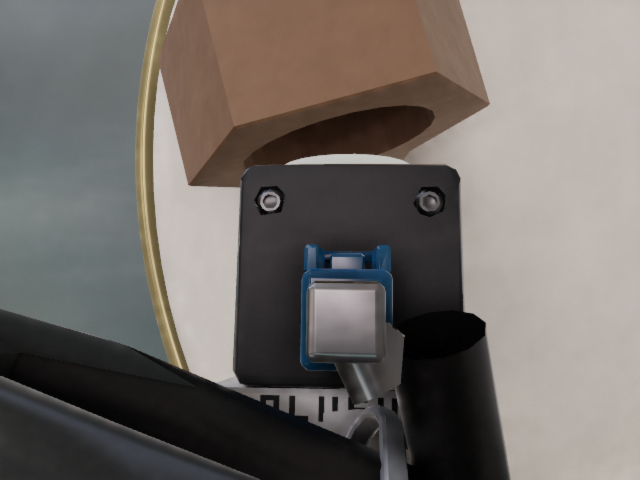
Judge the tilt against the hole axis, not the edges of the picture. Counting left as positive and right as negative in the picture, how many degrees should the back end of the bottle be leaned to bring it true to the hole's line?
-14°
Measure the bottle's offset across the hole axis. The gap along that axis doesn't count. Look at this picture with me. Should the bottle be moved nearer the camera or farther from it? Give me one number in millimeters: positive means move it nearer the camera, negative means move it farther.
+11 mm
